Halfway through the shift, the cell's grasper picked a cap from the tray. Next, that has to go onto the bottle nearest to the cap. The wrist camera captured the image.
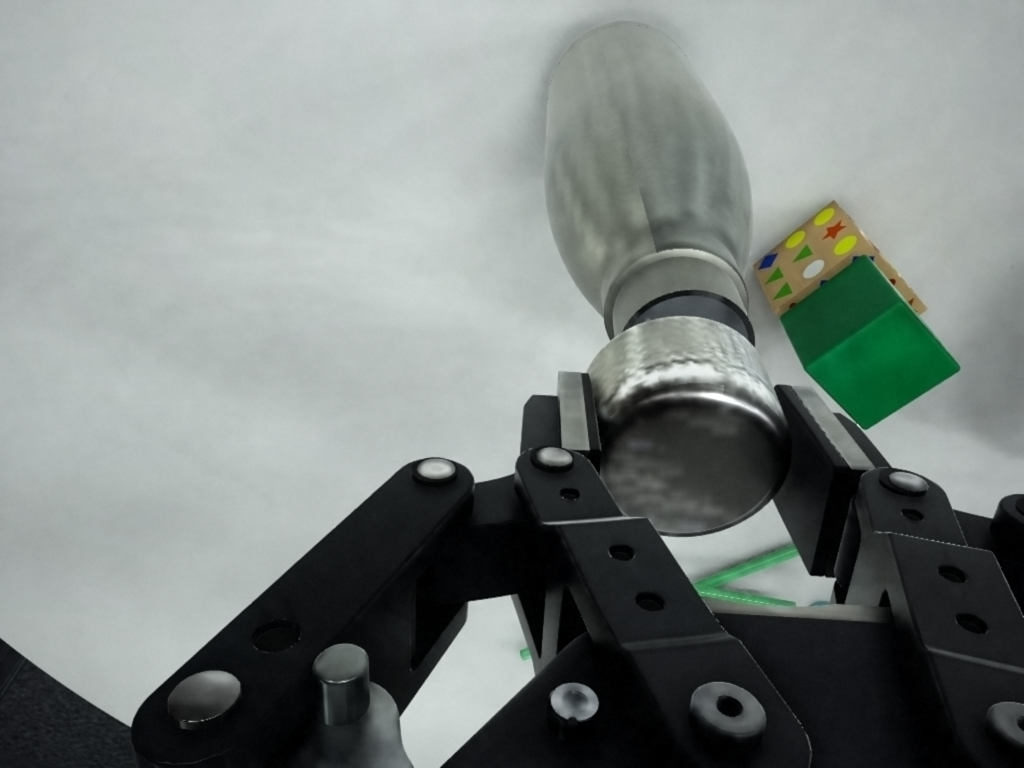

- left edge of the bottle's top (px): (618,367)
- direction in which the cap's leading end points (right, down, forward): [0.04, -0.57, 0.82]
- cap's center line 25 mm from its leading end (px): (688,468)
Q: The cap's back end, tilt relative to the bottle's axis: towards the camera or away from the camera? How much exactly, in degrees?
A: away, 1°
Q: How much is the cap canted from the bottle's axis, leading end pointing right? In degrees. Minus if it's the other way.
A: 0
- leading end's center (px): (671,391)
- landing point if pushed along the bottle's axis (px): (661,347)
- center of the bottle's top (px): (685,351)
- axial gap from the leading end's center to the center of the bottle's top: 18.6 mm
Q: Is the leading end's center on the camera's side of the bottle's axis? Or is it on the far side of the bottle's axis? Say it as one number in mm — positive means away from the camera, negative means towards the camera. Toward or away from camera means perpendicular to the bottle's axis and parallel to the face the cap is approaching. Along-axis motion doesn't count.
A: -2.6
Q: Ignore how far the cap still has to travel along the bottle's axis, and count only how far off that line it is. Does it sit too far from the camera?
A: No.
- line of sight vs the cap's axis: 36°
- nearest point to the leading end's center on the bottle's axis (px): (697,395)
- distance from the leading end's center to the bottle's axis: 5.7 mm
